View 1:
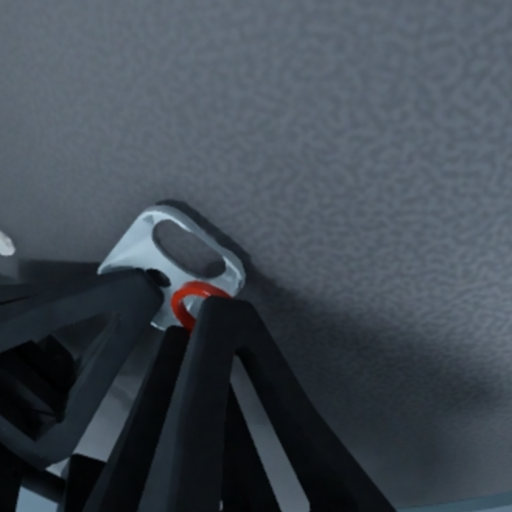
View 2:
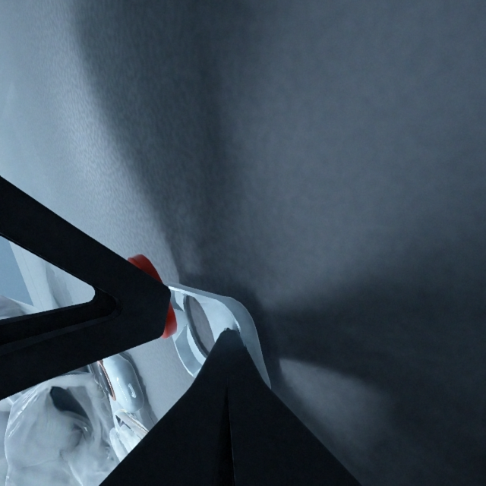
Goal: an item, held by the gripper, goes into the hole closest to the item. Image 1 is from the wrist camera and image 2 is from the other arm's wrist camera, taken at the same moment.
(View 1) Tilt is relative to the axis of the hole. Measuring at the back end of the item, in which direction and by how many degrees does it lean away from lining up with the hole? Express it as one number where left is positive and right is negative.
+3°

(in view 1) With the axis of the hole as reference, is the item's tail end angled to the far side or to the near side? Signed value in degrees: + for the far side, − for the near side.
-2
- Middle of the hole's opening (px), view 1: (162, 279)
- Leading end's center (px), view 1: (218, 315)
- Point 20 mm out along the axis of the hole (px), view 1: (132, 327)
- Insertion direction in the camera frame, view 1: [0.38, -0.63, 0.68]
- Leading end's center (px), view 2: (156, 293)
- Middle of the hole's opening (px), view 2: (204, 343)
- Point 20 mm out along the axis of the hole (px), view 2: (146, 374)
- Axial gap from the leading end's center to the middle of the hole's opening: 6.1 mm
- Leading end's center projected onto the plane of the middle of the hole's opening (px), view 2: (173, 286)
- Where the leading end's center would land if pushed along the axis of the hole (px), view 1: (225, 300)
